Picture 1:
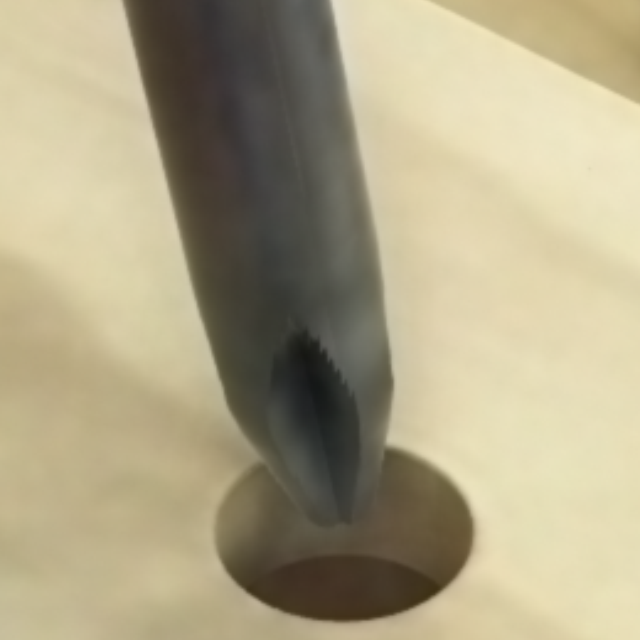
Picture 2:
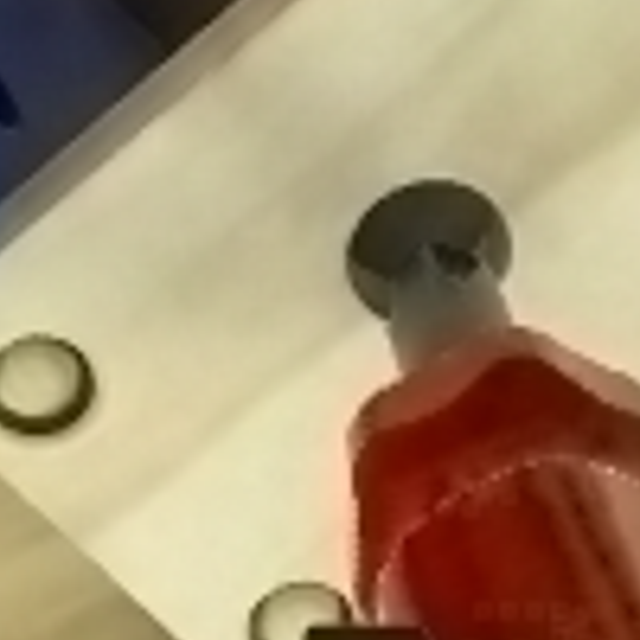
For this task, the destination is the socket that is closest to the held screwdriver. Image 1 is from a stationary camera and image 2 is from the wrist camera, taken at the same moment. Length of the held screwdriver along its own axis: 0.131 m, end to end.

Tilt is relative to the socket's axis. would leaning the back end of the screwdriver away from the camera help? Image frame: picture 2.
yes

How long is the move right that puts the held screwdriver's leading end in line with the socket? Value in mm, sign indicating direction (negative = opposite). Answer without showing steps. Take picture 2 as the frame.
0.3

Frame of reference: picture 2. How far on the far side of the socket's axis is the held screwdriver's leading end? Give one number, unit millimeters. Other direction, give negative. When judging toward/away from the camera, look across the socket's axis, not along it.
-0.5
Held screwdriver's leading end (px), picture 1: [338, 504]
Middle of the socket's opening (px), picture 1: [344, 527]
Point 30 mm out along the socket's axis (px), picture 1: [343, 119]
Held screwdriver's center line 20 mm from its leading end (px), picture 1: [284, 258]
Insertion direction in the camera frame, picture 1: [-0.08, 0.73, 0.68]
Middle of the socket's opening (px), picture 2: [429, 255]
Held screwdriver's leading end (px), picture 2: [428, 263]
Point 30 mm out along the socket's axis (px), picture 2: [486, 420]
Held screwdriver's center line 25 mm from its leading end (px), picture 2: [460, 358]
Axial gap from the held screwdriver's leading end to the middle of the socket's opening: 2.4 mm
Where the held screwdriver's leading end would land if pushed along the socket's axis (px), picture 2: [424, 252]
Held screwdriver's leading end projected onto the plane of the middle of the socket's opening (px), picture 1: [338, 534]

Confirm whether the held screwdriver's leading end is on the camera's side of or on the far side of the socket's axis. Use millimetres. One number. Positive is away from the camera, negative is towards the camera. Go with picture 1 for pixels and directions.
-0.6
